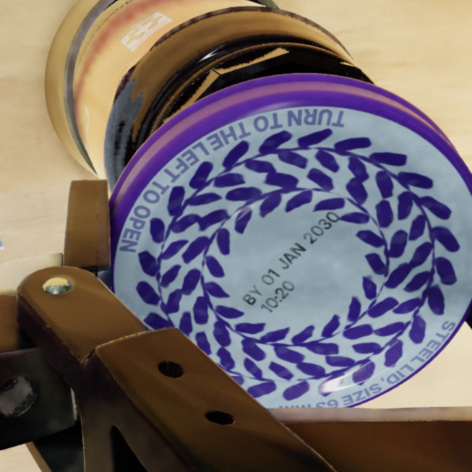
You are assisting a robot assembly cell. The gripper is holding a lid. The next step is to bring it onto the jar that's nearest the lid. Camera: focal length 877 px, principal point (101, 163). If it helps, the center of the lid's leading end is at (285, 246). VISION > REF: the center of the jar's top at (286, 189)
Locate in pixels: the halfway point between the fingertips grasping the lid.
(270, 212)
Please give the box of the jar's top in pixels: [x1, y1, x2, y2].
[152, 52, 416, 313]
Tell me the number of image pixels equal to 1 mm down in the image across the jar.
4.4
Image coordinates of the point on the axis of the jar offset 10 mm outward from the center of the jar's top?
(302, 203)
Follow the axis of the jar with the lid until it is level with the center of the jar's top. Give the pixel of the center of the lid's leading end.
(232, 190)
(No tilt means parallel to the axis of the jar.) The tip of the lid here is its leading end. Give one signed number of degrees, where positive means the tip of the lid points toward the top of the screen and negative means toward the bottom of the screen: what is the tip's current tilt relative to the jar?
10.4
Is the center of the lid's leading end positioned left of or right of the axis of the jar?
Left
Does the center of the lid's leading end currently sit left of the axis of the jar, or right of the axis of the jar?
Left
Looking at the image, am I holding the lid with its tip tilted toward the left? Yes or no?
No
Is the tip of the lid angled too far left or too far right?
Too far right
